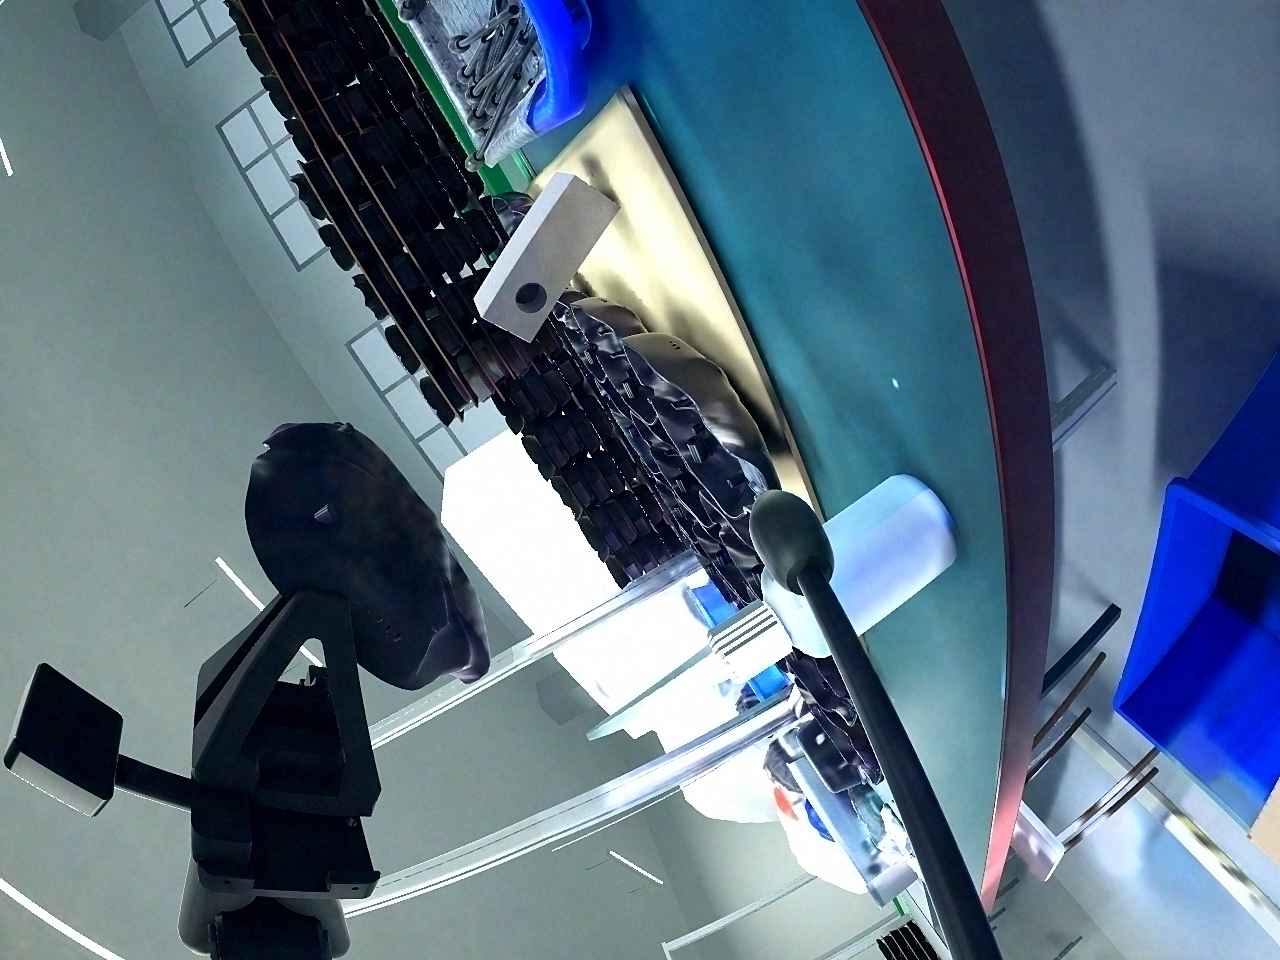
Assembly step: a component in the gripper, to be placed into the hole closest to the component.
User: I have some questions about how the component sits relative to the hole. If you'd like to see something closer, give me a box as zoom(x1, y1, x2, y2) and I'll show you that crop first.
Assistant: zoom(380, 130, 1070, 820)
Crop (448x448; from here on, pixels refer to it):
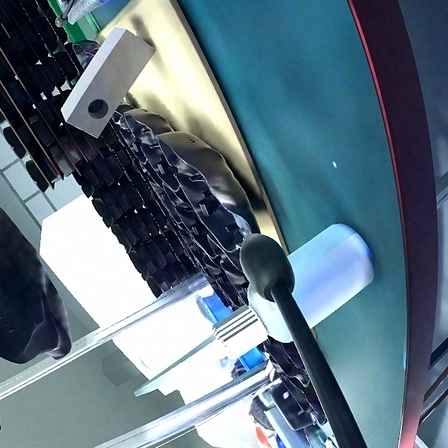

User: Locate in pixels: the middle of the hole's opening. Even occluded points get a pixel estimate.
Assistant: (98, 109)

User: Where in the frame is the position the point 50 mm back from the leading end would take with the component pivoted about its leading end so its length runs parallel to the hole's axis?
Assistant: (348, 349)

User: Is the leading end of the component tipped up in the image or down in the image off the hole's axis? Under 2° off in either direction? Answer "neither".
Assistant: Down

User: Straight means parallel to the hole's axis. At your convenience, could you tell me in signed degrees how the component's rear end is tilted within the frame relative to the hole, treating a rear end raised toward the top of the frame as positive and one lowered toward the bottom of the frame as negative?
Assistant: +10°

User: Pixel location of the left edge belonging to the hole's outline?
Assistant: (87, 110)

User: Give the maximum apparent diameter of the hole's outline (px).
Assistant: 21 px

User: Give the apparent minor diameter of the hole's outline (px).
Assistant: 19 px

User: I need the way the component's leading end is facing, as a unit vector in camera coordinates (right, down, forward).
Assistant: [-0.03, -0.42, 0.91]

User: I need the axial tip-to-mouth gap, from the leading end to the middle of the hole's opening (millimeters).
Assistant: 182.5 mm

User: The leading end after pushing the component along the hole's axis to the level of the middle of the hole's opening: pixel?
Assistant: (119, 107)

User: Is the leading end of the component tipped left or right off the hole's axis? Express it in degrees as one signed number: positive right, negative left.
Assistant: 19
